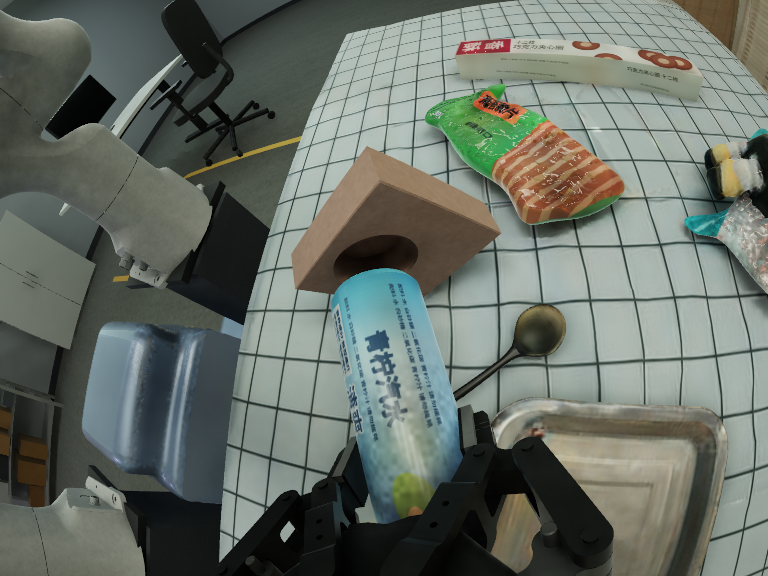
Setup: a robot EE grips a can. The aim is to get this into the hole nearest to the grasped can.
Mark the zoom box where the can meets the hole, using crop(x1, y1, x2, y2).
crop(130, 180, 510, 560)
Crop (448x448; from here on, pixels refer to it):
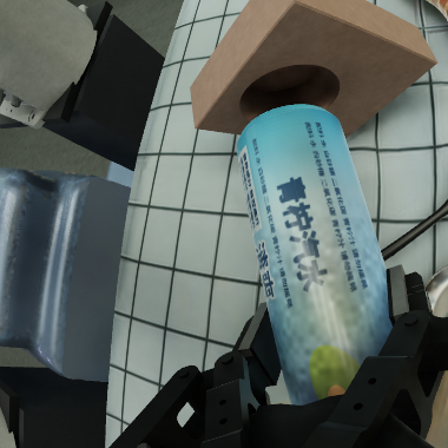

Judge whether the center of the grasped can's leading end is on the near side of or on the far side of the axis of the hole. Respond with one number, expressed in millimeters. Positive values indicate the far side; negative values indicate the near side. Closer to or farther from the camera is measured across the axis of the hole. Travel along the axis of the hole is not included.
0.1

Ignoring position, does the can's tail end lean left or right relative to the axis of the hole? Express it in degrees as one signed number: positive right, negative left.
-1

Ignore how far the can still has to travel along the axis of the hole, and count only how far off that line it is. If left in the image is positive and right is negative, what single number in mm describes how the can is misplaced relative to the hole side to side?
+6.1 mm

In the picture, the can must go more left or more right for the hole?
More right

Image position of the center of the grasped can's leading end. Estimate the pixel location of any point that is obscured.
[287, 130]

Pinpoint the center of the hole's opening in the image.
[290, 98]

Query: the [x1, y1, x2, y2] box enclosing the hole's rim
[239, 64, 339, 127]

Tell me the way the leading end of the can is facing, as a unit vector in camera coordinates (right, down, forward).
[-0.23, -0.84, 0.49]

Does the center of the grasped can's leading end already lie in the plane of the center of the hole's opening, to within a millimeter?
No

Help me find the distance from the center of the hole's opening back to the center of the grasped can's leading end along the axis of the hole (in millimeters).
18.1 mm

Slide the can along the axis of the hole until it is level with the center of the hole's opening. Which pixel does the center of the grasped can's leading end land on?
[279, 101]

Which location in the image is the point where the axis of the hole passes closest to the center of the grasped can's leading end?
[298, 127]
